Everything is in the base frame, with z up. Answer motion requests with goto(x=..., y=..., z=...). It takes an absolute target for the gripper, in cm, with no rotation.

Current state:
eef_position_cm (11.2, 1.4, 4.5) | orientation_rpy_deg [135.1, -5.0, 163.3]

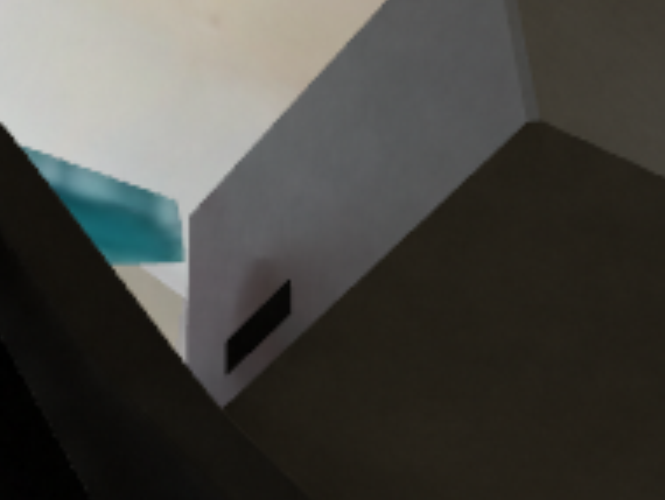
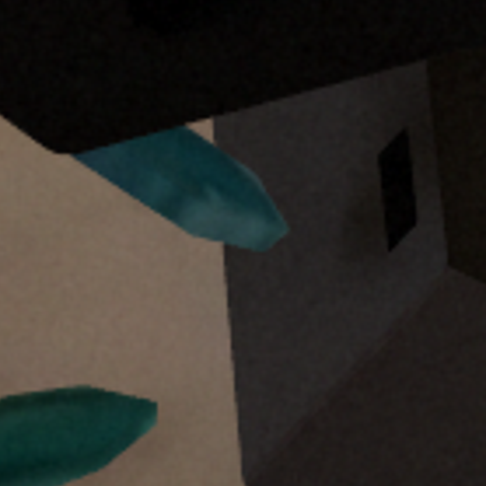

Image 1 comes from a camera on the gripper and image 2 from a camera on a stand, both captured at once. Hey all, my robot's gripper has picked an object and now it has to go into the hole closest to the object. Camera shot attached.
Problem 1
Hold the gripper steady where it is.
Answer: goto(x=11.2, y=1.4, z=4.5)
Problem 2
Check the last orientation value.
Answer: [135.1, -5.0, 163.3]
